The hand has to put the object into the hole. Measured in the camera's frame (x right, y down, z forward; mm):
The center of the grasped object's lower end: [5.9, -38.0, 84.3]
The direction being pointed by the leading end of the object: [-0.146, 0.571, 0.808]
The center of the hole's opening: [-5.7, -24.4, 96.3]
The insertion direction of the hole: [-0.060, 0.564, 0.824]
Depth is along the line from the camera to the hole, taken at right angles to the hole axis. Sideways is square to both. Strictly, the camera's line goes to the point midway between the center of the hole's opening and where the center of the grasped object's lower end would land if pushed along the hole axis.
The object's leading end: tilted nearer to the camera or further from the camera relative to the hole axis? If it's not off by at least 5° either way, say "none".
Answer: none
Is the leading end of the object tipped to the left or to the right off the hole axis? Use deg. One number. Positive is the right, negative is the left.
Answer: -5
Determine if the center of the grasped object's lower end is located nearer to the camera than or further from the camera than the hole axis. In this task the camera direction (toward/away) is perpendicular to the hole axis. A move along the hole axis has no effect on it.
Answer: Further
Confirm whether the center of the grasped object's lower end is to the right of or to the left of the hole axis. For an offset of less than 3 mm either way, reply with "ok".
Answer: Right
